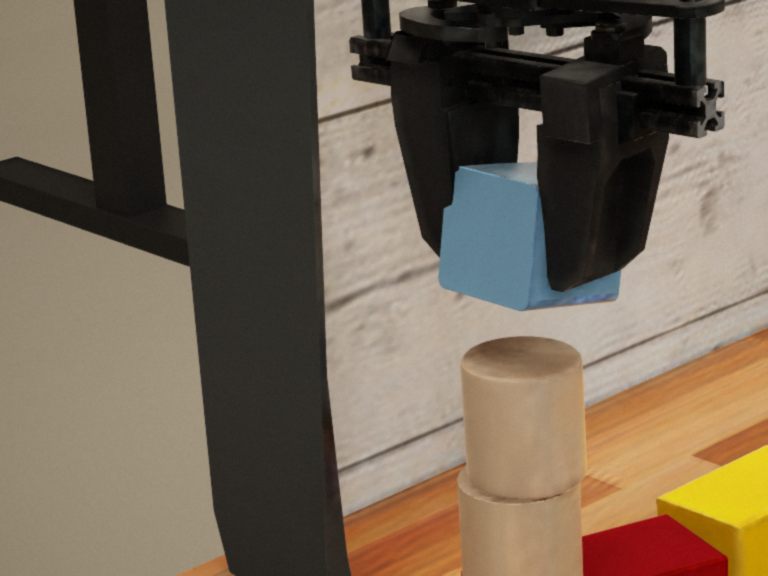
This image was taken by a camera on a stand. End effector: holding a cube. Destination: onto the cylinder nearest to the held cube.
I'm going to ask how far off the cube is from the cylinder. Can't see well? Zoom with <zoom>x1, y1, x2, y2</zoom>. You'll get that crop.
<zoom>350, 190, 620, 460</zoom>
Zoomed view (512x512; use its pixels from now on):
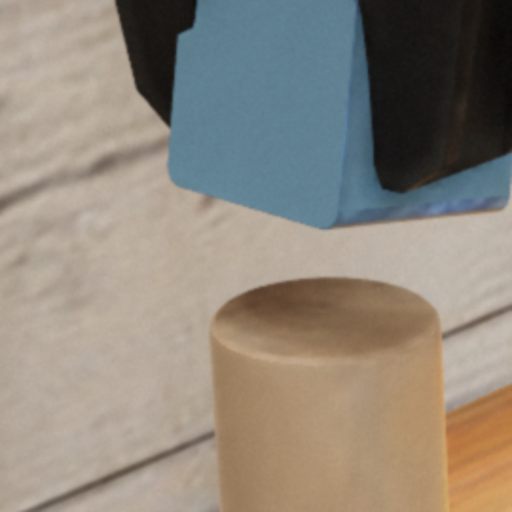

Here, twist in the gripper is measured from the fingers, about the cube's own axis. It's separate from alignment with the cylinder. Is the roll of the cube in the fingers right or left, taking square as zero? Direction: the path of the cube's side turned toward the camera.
left

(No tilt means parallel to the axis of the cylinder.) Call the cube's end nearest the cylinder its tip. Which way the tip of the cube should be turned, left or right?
It should be turned to the right.

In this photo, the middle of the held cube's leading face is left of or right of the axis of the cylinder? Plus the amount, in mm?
right, 2.0 mm

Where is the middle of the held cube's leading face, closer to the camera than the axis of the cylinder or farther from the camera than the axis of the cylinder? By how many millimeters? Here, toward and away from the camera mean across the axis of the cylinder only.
closer, 1.9 mm

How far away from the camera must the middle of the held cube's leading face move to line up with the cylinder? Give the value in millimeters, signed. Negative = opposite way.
1.9

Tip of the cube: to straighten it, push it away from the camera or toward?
Away

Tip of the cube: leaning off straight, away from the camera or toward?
Toward
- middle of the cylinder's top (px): (324, 314)
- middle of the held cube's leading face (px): (336, 199)
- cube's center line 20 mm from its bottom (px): (350, 37)
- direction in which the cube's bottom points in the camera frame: [-0.07, 0.98, 0.20]
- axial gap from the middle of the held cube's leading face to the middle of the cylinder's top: 15.8 mm
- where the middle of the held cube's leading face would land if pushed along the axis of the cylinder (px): (340, 319)
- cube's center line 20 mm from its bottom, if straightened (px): (330, 43)
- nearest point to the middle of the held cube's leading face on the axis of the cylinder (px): (319, 194)
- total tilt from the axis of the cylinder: 11 deg
